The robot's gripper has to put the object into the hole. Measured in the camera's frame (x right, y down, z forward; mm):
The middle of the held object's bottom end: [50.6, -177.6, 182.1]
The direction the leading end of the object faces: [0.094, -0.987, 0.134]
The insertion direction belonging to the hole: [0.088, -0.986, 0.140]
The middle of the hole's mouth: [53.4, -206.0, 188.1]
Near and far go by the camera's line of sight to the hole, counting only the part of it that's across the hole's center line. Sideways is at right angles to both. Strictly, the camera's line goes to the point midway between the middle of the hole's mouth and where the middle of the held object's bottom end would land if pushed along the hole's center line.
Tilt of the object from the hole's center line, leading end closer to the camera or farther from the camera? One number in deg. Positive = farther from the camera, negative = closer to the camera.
0

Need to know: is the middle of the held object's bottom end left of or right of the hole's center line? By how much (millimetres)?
0.2 mm right

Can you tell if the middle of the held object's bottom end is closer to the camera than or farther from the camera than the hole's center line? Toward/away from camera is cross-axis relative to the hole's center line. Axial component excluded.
Closer

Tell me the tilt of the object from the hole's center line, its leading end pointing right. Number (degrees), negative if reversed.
0
